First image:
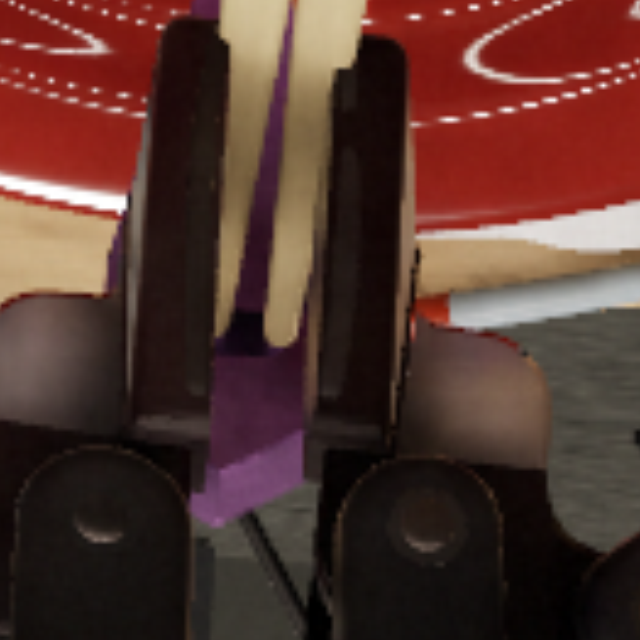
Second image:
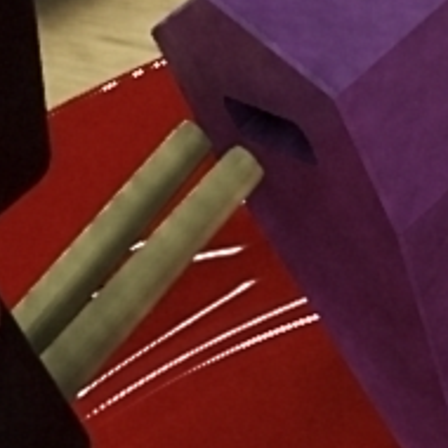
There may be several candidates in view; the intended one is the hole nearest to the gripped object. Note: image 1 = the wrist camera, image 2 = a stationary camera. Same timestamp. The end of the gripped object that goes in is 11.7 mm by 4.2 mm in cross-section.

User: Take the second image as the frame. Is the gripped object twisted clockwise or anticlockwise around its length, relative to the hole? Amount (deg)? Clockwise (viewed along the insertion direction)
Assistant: clockwise, 6°
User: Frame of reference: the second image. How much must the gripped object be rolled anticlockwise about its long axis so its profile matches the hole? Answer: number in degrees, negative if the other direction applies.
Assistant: 6
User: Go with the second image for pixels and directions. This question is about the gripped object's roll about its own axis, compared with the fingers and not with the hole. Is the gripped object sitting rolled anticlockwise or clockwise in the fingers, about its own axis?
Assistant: clockwise
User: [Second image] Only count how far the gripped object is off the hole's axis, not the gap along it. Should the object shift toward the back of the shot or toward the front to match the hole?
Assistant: Toward the front
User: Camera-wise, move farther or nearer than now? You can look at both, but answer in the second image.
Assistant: Nearer
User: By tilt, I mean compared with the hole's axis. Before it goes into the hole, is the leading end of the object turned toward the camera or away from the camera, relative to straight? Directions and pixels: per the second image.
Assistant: toward
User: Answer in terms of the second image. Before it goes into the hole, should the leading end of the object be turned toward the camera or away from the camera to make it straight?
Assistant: away
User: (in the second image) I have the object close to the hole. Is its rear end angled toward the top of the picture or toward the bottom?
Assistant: Bottom
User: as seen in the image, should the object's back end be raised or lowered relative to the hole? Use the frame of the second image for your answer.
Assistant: it should be raised.
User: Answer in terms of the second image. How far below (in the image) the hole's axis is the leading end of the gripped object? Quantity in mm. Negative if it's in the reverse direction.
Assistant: -2
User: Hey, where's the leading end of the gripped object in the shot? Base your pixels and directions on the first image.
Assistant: (247, 326)
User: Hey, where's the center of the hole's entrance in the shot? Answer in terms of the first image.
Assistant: (227, 331)
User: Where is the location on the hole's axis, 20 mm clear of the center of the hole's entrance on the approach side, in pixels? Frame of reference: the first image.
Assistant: (234, 272)
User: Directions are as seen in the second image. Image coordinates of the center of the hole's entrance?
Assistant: (269, 130)
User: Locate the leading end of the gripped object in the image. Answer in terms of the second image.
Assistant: (224, 146)
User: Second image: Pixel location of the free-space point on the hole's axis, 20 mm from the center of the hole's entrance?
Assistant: (121, 259)
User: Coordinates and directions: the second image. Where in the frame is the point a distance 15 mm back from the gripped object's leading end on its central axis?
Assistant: (124, 260)
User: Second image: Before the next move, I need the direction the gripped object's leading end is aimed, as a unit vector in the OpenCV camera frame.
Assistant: [0.62, -0.72, 0.30]
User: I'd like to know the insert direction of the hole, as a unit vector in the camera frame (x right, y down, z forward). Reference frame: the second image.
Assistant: [0.69, -0.60, 0.41]
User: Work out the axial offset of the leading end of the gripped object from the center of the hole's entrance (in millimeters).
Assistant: 4 mm
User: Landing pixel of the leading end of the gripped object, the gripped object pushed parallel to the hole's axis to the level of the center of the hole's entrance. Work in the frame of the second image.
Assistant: (254, 120)
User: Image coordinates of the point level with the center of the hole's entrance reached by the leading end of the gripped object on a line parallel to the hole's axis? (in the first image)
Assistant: (245, 337)
